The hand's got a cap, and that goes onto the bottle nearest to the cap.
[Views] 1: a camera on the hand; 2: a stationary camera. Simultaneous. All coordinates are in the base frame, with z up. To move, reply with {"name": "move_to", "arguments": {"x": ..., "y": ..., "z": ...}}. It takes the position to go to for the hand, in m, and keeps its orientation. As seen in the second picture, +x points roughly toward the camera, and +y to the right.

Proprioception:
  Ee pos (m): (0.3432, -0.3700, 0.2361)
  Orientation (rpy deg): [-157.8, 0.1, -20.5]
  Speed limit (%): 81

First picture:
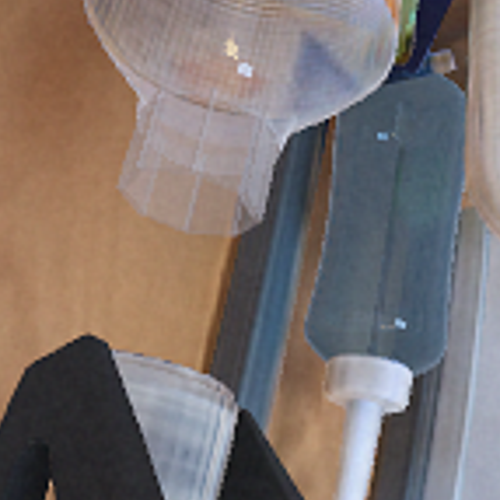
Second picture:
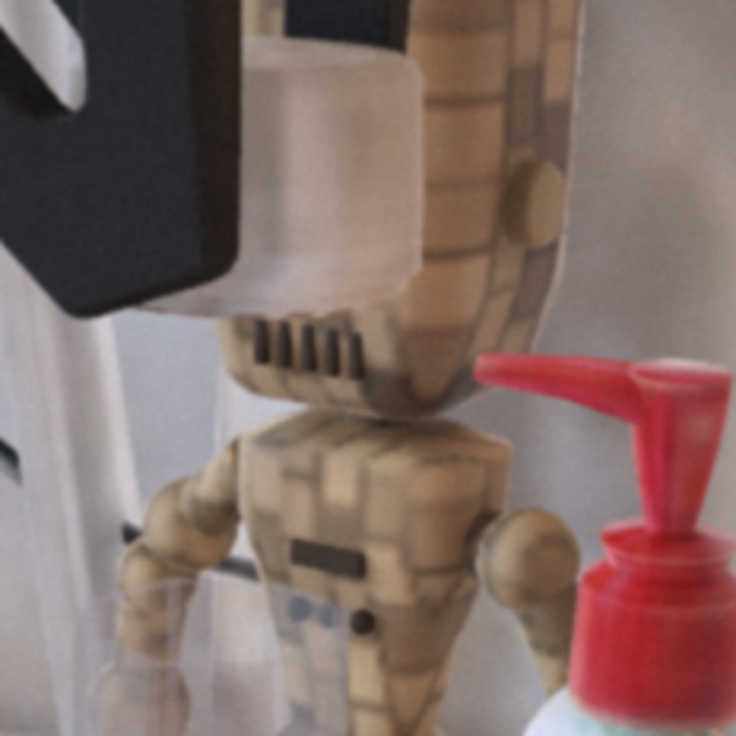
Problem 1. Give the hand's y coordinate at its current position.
-0.3700
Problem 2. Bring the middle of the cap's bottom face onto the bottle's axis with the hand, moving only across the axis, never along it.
{"name": "move_to", "arguments": {"x": 0.3441, "y": -0.3713, "z": 0.2361}}
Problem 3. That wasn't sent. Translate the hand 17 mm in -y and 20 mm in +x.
{"name": "move_to", "arguments": {"x": 0.3632, "y": -0.3870, "z": 0.2361}}
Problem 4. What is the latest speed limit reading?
81%
